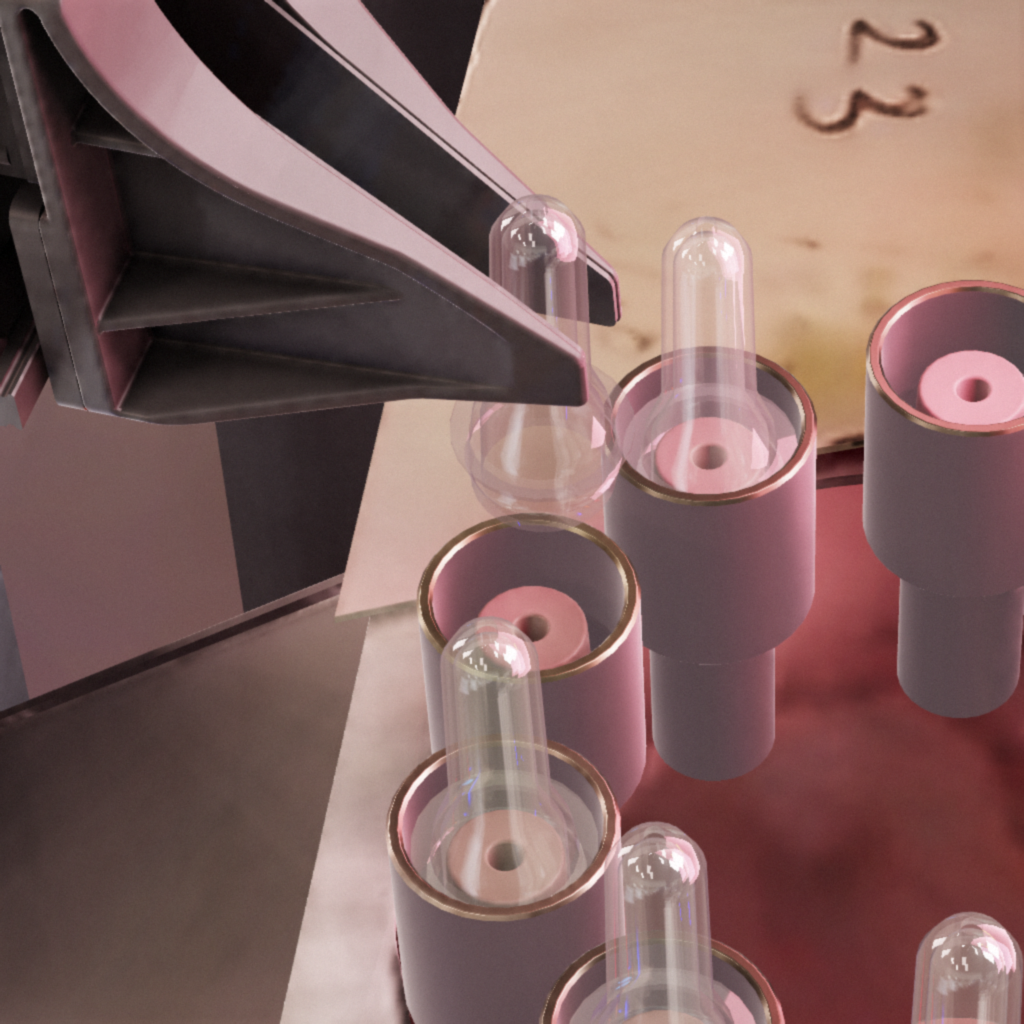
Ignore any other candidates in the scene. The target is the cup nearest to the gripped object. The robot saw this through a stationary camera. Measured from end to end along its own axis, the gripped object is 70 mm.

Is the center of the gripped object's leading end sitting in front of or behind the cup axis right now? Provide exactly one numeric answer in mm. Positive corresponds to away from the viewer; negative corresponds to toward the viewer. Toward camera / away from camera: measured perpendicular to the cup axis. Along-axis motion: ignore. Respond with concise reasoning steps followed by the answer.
Bottom at [543, 474], cup at [528, 594]
Gap along the axis ≈ 18.7 mm
Pushed straight in, it lands at [548, 545]
Its miss has a component of 47.1 px away from the viewer
Scale that way ≈ 4.32 px/mm
Offset = 47.1 / 4.32 = 10.9 mm
Answer: 10.9

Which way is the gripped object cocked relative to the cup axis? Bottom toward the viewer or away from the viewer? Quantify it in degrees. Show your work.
Bottom at [543, 474]
50 mm back along its center line: [538, 284]
If it were straight, that would be at [530, 269]
The difference has a component of 15.3 px toward the viewer
At about 4.35 px/mm, that's 15.3 / 4.35 = 3.5 mm
Its back end leans asin(3.5 / 50) = 4° that way, so its bottom points away from the viewer
Answer: Away, 4 deg

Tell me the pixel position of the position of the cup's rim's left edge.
[430, 600]

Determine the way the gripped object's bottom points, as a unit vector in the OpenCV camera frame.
[0.02, 0.61, 0.79]

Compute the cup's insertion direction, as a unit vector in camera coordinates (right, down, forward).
[0.05, 0.66, 0.75]

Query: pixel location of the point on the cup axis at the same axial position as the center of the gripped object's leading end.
[523, 523]

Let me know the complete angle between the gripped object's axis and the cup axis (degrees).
4 deg
